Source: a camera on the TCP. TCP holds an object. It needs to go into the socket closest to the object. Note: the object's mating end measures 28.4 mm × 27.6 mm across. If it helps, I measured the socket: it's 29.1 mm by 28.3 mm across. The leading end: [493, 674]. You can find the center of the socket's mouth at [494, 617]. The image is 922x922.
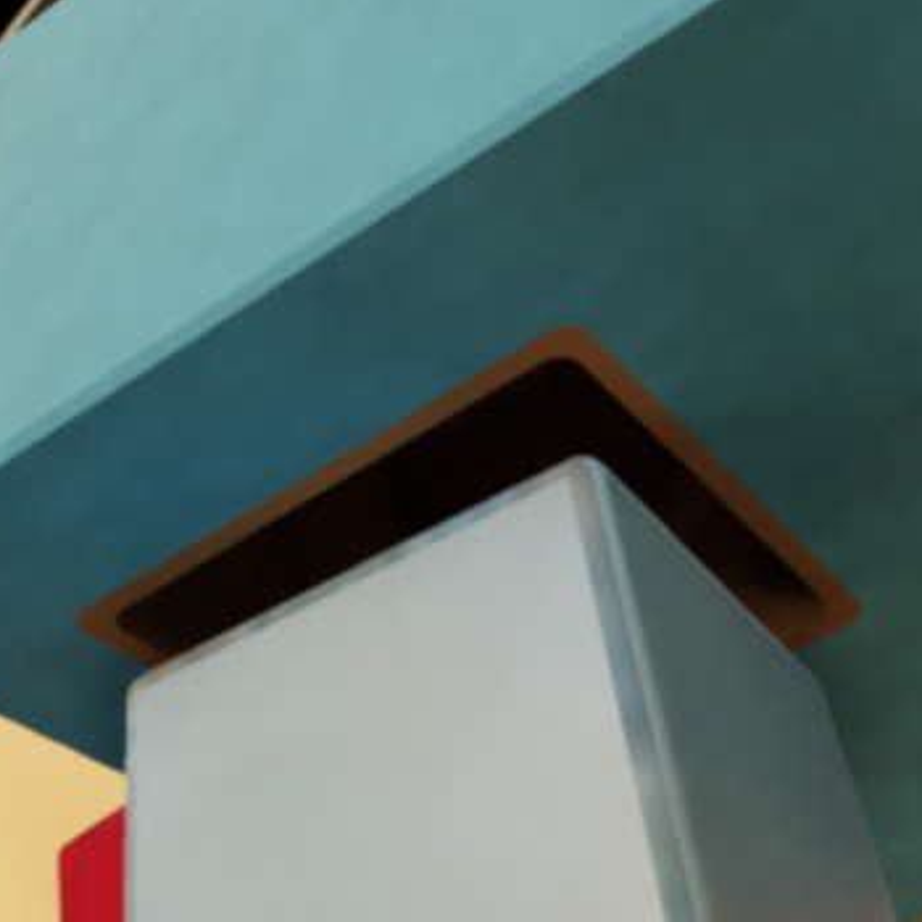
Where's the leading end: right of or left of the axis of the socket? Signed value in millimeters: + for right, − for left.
-0.6

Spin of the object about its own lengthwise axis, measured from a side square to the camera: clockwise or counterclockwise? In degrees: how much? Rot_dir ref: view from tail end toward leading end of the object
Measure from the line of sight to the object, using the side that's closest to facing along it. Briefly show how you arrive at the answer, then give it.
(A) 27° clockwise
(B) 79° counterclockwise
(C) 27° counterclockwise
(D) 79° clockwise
Across its leading end, its midline runs from [288, 770] to [718, 568]
Square to the camera, that would run from [238, 717] to [743, 631]
So it's rolled about 27° counterclockwise
=> C

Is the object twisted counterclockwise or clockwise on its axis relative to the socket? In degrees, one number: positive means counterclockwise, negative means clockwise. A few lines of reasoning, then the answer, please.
Across its leading end, its midline runs from [288, 770] to [718, 568]
Matched to the socket, that would run from [296, 774] to [712, 563]
So it's rolled about 3° clockwise
=> -3

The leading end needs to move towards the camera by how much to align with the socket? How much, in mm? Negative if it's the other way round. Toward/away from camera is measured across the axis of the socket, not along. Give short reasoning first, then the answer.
Leading end at [493, 674], socket at [494, 617]
Gap along the axis ≈ 2.2 mm
Pushed straight in, it lands at [488, 640]
Its miss has a component of 22.5 px away from the camera
Scale that way ≈ 10.55 px/mm
Offset = 22.5 / 10.55 = 2.1 mm
=> 2.1

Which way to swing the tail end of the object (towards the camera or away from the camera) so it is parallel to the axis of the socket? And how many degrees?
1° towards
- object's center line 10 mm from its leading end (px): [520, 843]
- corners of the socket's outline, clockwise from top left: [104, 620], [564, 348], [838, 614], [443, 809]
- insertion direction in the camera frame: [-0.16, -0.73, 0.67]
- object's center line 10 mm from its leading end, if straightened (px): [521, 841]
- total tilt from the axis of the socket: 1°
